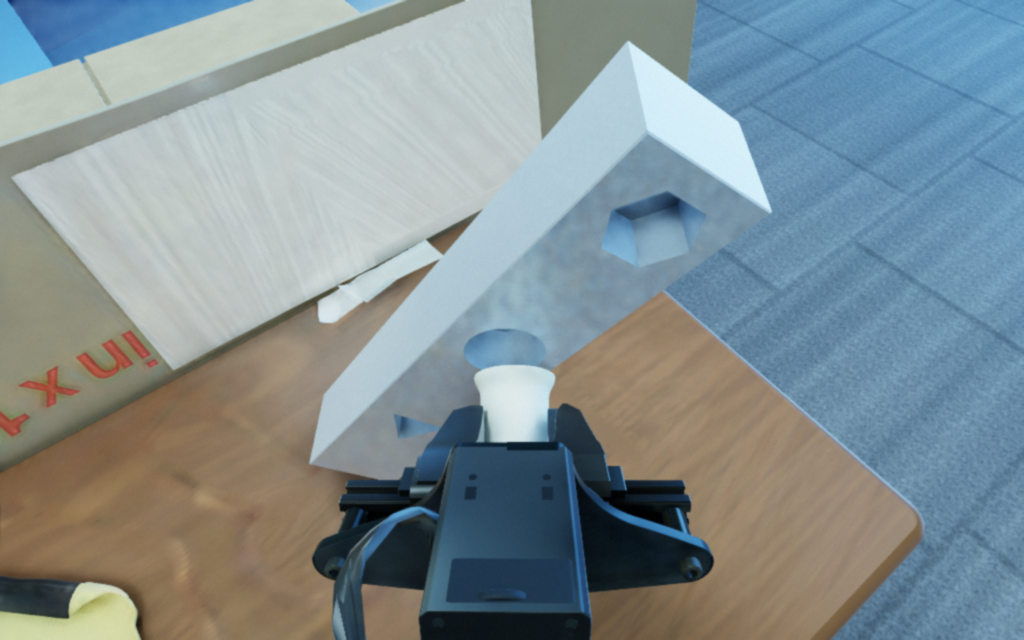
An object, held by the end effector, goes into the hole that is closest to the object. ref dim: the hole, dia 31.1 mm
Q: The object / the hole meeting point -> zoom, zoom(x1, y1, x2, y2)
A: zoom(460, 300, 620, 460)
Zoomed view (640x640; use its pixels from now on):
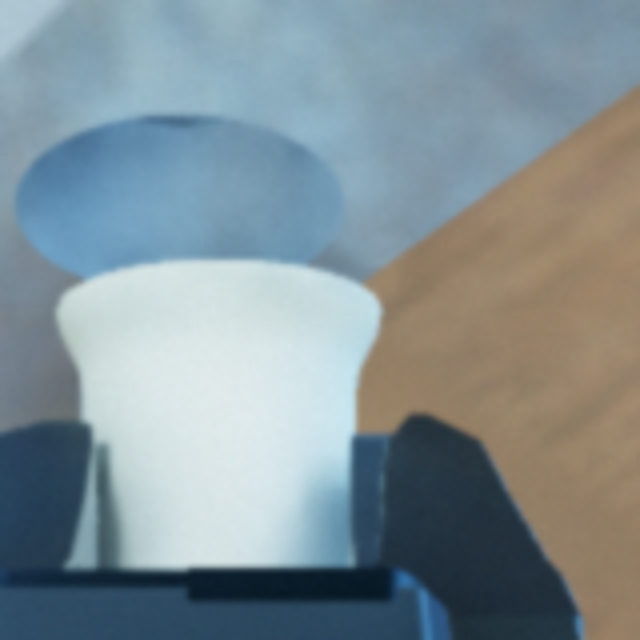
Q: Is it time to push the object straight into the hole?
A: Not yet. Tilt the object's back end 13° towards the camera, pivoting on its leading end. Shift the object 4 mm left and 2 mm towards the camera. Then guide it straight in.
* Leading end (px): (218, 310)
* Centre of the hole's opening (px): (179, 210)
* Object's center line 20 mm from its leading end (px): (219, 525)
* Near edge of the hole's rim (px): (178, 114)
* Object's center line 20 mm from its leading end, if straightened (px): (219, 507)
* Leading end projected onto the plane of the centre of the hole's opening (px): (218, 221)
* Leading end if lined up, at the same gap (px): (179, 299)
